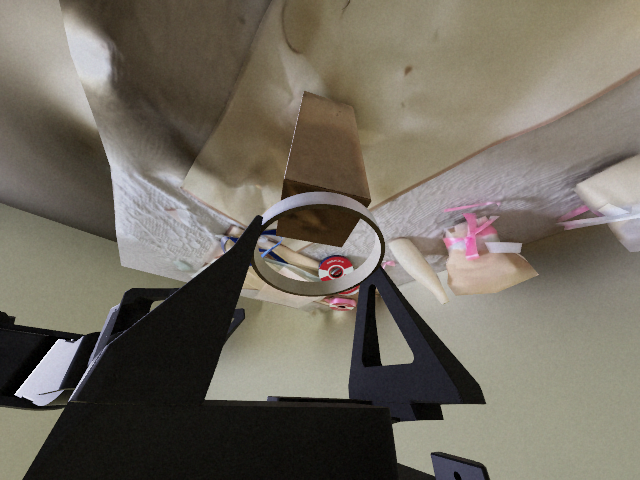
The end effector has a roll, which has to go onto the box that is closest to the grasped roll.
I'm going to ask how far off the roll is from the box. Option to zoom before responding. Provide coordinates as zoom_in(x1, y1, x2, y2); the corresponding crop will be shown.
zoom_in(230, 130, 450, 350)
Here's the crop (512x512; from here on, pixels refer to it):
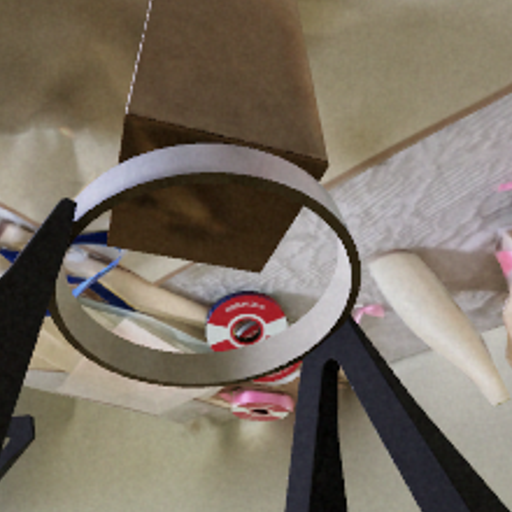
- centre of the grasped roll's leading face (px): (203, 273)
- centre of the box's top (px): (205, 210)
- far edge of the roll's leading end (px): (201, 357)
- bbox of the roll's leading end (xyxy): [54, 143, 348, 357]
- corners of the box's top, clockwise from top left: (124, 116), (330, 165), (260, 274), (105, 246)
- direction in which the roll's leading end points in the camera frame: [-0.06, -0.68, 0.73]
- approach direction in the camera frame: [0.03, -0.80, 0.60]
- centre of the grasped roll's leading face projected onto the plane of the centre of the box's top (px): (207, 186)
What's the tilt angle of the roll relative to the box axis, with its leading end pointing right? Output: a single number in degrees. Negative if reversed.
-5
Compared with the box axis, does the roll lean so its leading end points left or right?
left
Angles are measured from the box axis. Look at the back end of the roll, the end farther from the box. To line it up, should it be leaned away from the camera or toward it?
Away
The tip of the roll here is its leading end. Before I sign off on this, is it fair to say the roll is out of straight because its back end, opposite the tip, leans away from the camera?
No
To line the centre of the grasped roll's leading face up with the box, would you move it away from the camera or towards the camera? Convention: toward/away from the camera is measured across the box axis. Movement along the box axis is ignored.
away
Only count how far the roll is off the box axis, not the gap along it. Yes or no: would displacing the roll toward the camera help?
No
